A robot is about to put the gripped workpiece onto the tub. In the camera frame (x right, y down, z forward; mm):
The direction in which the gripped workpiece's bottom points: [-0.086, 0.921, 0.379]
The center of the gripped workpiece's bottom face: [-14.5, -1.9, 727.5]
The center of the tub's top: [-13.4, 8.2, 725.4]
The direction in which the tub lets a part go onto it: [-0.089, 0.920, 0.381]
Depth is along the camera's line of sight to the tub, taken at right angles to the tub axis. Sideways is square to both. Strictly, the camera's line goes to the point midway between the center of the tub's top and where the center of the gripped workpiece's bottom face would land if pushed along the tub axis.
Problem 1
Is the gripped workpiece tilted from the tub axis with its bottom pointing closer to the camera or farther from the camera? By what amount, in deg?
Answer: 0°

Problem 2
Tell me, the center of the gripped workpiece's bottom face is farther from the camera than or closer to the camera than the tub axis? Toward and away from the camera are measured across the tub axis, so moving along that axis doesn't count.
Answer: farther

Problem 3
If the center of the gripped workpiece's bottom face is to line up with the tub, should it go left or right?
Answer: right

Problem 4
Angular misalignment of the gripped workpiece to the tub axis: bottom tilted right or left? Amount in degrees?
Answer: 0°
